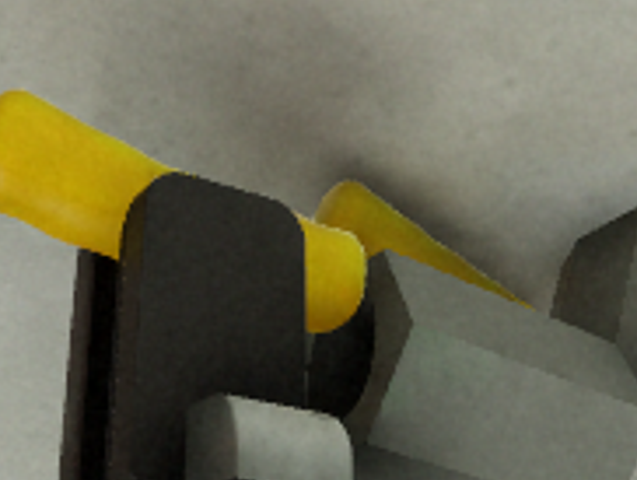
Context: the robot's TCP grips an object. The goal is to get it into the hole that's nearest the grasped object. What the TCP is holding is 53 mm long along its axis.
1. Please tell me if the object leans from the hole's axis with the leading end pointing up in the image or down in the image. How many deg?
0°

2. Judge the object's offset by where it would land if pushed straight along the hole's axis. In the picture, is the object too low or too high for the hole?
It's too high in the picture.

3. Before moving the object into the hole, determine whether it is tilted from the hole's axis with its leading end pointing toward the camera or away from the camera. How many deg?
1° away

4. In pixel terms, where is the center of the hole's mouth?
(340, 358)

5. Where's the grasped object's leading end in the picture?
(348, 289)

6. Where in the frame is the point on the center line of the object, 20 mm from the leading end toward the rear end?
(220, 237)

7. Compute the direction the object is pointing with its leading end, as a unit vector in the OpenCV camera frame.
[0.85, 0.39, 0.34]

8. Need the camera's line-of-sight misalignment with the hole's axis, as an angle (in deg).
60

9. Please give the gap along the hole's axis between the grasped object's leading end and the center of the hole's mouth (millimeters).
1.9

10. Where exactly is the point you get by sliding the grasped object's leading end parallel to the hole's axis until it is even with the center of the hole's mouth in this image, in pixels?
(360, 293)

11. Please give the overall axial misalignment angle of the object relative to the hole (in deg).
1
